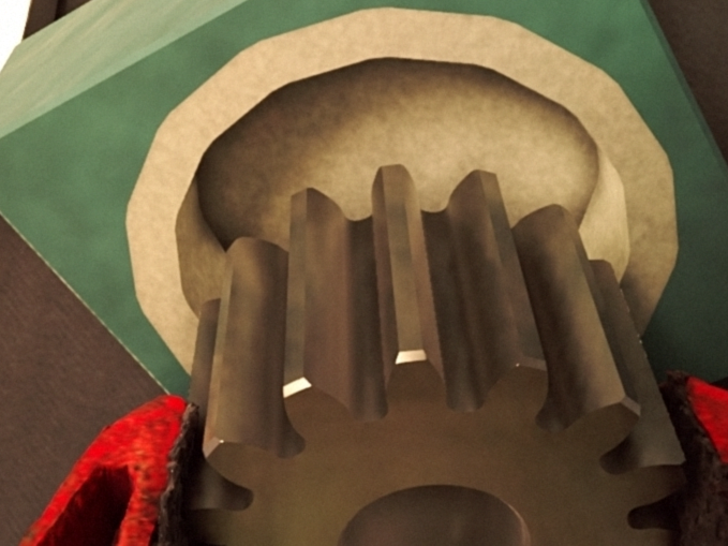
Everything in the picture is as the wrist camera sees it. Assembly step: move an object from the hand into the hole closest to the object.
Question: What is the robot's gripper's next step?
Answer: Move the object 5.9 mm toward the camera. Then slide it straight in.

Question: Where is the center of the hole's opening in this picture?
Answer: (401, 258)

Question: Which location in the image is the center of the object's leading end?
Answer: (410, 338)

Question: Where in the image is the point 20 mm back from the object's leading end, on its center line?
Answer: (427, 498)

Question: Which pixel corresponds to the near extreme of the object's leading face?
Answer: (397, 161)

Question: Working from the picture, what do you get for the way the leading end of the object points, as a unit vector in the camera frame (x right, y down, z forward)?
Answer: [-0.02, -0.52, 0.86]

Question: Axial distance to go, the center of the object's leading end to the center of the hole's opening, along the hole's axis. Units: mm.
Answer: 5.5 mm

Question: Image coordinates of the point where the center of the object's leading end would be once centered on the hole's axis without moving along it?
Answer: (404, 293)

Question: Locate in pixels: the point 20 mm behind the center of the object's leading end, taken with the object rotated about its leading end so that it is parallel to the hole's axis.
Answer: (422, 499)

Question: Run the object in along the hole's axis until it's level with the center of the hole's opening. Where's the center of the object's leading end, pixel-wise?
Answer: (407, 302)
